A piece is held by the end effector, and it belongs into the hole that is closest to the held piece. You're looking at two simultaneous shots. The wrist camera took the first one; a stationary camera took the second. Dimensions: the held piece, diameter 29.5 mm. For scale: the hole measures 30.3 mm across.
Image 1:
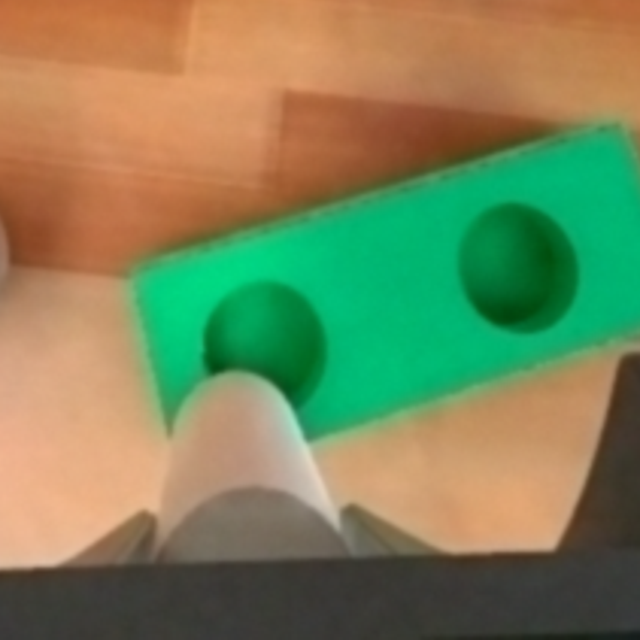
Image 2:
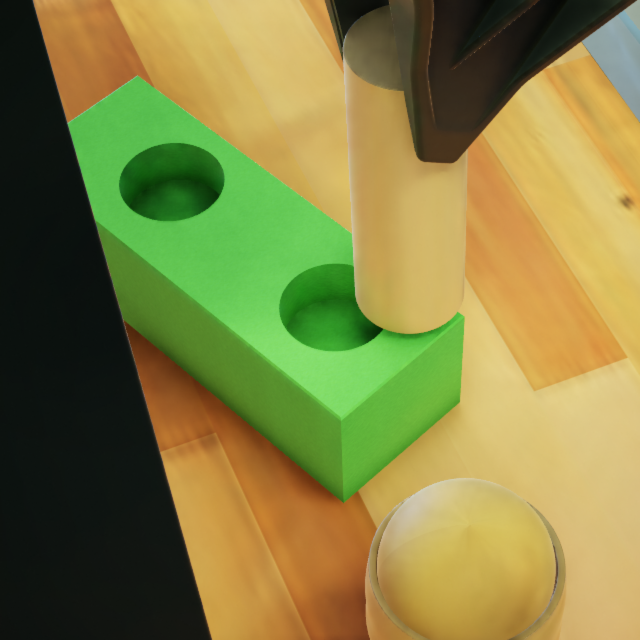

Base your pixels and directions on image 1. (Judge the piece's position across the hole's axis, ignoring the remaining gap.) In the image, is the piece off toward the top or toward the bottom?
Bottom
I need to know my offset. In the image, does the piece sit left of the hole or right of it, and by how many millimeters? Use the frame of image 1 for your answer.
Left of it, 7 mm
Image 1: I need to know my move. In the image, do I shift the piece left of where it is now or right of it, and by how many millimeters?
Right of it, 7 mm
